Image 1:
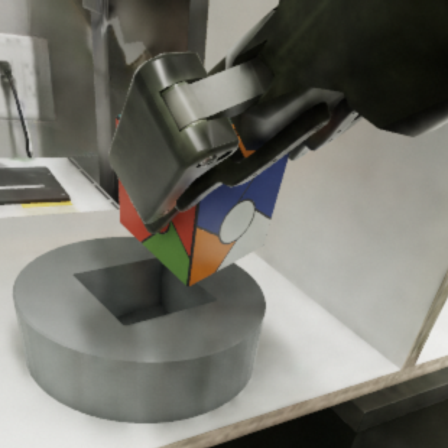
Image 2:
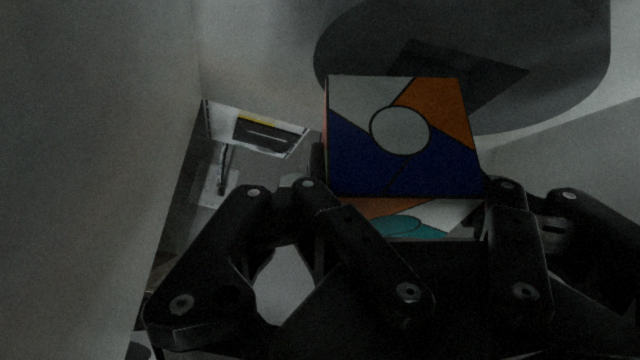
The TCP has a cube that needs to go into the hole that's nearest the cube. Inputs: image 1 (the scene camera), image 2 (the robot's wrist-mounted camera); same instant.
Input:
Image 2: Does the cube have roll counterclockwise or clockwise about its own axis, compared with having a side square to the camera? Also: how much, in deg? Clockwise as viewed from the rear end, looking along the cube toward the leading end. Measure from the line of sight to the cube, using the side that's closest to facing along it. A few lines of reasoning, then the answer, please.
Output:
Across its leading end, its midline runs from [322, 115] to [437, 117]
Square to the camera, that would run from [324, 124] to [440, 108]
So it's rolled about 14° clockwise
Answer: 14 degrees clockwise
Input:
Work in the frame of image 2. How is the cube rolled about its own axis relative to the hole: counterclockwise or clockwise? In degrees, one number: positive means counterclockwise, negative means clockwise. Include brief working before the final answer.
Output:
Across its leading end, its midline runs from [322, 115] to [437, 117]
Matched to the hole, that would run from [323, 110] to [434, 122]
So it's rolled about 8° counterclockwise
Answer: 8
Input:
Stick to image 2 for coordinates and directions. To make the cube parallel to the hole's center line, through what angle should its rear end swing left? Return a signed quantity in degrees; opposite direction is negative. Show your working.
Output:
Leading end at [380, 116]
50 mm back along its center line: [389, 209]
If it were straight, that would be at [364, 214]
The difference has a component of 25.4 px right
At about 2.26 px/mm, that's 25.4 / 2.26 = 11.2 mm
Its rear end leans asin(11.2 / 50) = 13° that way, so its leading end points left
Answer: 13
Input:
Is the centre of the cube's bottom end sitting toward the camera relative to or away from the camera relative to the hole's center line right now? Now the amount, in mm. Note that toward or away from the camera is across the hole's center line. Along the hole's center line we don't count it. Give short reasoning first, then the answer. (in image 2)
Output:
Image 2: leading end at [380, 116], hole at [440, 85]
Image 1: leading end at [193, 235], hole at [145, 287]
Let g be the gap along the axis, d the offset away from image 2's camera, and s the offset to the right in image 2
s ≈ -27.7 mm
In image 2 it looks 15.8 mm out along the axis: 0.86 g + 0.51 d + 0.04 s = 15.8
In image 1 it looks 25.8 mm across the axis (right is positive): -0.76 d - 0.65 s = 25.8
Solving: g = 25.7 mm, d = -10.3 mm
Answer: 10.3 mm toward
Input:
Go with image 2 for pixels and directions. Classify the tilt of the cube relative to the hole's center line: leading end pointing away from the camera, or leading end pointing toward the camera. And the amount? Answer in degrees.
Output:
12 degrees away
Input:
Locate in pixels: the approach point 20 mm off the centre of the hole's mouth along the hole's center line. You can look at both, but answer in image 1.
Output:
[145, 253]
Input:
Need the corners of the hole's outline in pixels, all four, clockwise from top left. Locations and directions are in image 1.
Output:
[72, 274], [162, 256], [218, 300], [124, 326]
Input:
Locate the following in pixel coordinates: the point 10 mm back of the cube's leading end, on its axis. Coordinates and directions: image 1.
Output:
[195, 219]
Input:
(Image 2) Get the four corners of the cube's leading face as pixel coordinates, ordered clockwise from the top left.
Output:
[325, 73], [459, 76], [420, 148], [320, 147]
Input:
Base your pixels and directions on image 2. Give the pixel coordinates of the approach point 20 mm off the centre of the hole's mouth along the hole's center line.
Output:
[436, 120]
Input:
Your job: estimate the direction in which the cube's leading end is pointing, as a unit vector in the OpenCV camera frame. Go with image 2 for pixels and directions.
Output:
[0.00, -0.89, 0.46]
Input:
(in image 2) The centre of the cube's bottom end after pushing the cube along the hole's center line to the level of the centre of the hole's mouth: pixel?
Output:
[387, 71]
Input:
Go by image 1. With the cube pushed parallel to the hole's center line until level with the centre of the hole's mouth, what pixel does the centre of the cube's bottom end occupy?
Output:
[189, 277]
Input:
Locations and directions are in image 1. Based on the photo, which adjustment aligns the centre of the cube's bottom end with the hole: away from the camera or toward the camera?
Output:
Toward
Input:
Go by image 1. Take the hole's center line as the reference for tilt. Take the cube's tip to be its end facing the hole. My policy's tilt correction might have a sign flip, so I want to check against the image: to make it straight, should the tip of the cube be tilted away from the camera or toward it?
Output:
The tip should be tilted toward the camera.
